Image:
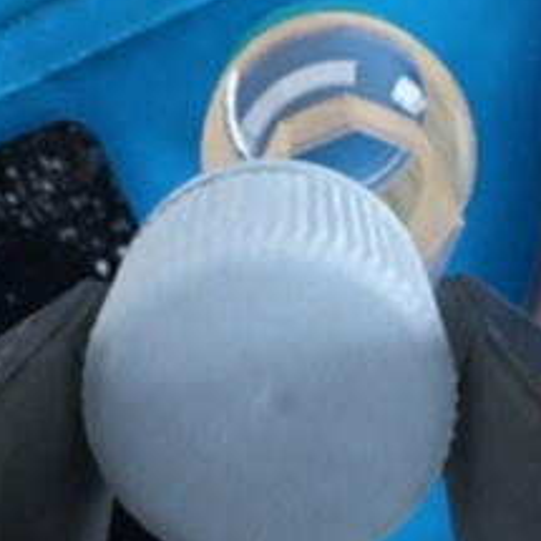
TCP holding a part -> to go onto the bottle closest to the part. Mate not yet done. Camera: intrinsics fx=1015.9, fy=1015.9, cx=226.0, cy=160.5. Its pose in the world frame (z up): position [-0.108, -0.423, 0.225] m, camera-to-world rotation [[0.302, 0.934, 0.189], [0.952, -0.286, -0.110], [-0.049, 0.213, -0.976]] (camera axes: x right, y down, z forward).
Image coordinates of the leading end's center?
(272, 307)
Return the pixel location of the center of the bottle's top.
(356, 223)
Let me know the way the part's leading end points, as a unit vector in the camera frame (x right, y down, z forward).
[0.06, -0.24, 0.97]
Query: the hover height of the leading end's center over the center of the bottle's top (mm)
22.9 mm
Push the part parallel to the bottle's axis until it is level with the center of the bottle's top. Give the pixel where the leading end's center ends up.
(273, 242)
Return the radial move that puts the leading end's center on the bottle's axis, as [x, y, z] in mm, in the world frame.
[0.6, 10.6, 0.0]
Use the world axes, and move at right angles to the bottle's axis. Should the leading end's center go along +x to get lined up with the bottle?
Yes
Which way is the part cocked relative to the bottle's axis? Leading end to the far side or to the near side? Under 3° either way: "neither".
neither
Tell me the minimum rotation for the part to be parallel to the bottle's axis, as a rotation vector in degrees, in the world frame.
[-1, -1, 0]
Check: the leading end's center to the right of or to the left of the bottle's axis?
Left
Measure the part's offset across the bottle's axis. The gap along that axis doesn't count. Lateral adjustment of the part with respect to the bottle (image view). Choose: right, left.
Right
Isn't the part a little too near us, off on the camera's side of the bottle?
No
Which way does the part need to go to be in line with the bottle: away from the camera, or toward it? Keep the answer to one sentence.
It needs to go toward the camera.
